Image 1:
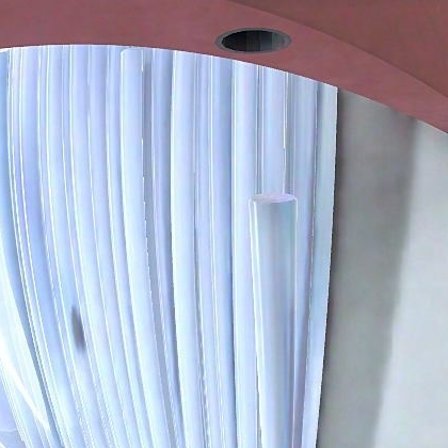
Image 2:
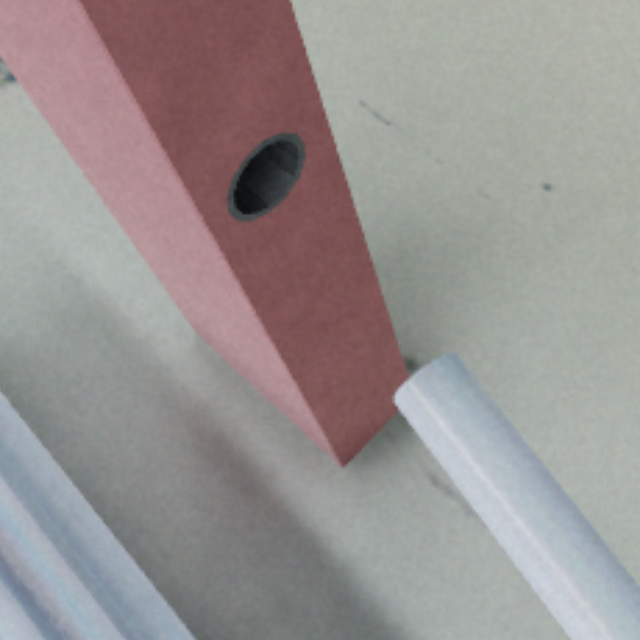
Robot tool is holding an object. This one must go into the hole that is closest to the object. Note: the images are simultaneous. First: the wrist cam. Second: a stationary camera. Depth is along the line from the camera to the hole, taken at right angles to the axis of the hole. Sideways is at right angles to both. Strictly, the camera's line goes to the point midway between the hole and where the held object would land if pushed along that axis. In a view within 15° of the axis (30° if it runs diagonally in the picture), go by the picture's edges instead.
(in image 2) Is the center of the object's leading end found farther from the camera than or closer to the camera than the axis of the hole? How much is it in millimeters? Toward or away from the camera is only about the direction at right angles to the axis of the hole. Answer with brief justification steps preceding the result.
Image 2: leading end at (423, 375), hole at (267, 177)
Image 1: leading end at (272, 197), hole at (253, 41)
Let g be the gap along the axis, d the offset away from image 2's camera, and s the offset downward in image 2
s ≈ 5.4 mm
In image 2 it looks 23.8 mm out along the axis: 0.85 g + 0.53 d - 0.02 s = 23.8
In image 1 it looks 2.7 mm across the axis (right is positive): 0.91 d - 0.42 s = 2.7
Solving: g = 24.7 mm, d = 5.5 mm
So: Farther, 5.5 mm
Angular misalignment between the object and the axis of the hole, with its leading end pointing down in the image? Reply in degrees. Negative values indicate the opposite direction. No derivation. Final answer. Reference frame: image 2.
-13
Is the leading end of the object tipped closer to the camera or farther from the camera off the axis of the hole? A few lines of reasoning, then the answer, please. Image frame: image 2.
If it were straight, the object would be seen about 71° from end-on
It's seen about 79° from end-on
Its rear end leans 79 - 71 = 8° farther from the camera, so its leading end points closer to the camera
So: Closer
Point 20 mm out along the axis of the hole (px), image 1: (255, 165)
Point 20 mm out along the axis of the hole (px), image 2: (408, 289)
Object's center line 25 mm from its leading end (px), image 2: (591, 594)
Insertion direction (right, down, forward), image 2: [-0.70, -0.56, 0.44]
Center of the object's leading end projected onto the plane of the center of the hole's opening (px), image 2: (255, 235)
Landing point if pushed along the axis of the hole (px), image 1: (270, 57)
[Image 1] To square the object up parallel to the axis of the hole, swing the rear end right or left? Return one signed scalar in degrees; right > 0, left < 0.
-1
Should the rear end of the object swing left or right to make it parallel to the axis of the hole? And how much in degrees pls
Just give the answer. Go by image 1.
Left, 1 deg
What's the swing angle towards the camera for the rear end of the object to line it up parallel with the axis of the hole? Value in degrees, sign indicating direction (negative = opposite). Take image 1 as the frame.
15
